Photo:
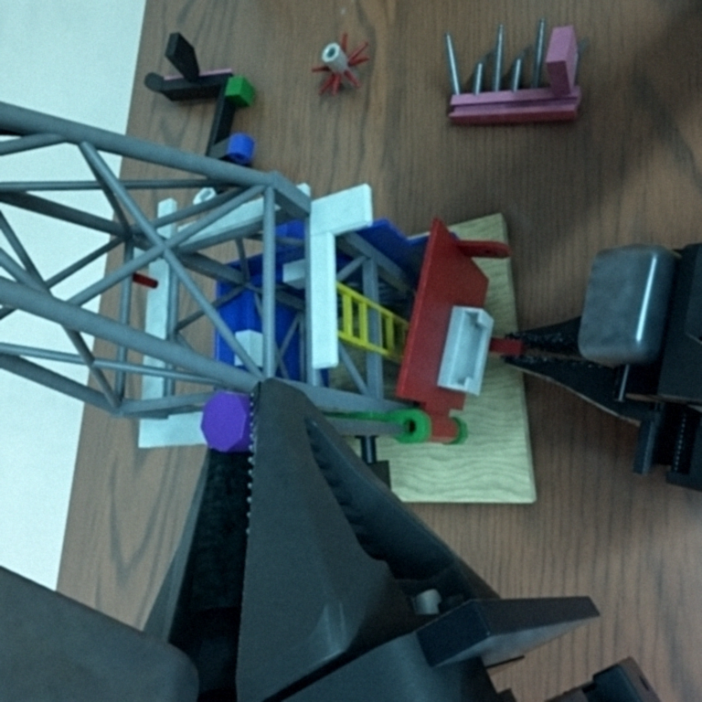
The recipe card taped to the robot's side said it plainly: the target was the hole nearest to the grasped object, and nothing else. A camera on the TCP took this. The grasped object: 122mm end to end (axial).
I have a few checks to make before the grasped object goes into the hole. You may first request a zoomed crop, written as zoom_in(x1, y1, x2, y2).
zoom_in(350, 390, 450, 490)
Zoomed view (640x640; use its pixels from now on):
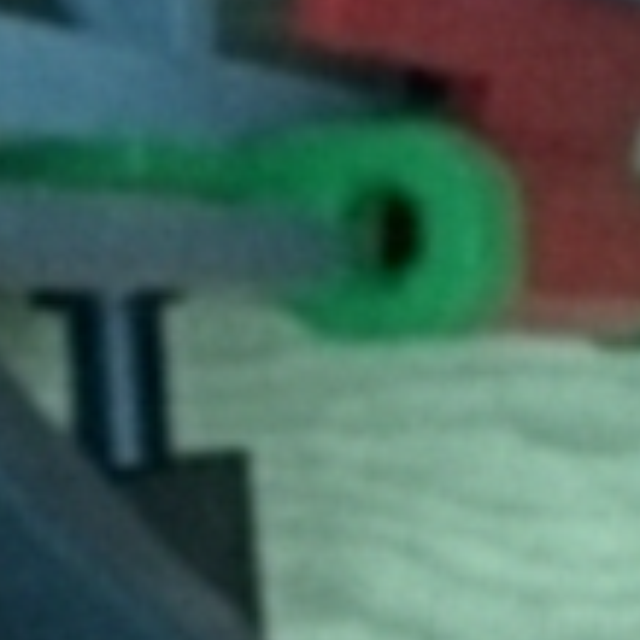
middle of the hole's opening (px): (370, 232)
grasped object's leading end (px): (334, 251)
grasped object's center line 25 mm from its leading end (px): (189, 245)
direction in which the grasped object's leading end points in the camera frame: [0.48, 0.15, 0.87]
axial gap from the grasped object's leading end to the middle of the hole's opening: 2.0 mm
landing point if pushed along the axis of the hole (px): (344, 252)
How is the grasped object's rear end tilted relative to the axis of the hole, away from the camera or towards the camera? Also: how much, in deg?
1 degree towards
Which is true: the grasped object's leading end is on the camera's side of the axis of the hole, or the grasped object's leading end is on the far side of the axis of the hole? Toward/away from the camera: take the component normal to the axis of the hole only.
far side
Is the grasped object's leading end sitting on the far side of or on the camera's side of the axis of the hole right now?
far side
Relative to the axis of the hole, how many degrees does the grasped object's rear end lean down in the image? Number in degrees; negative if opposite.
1
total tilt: 1 degree
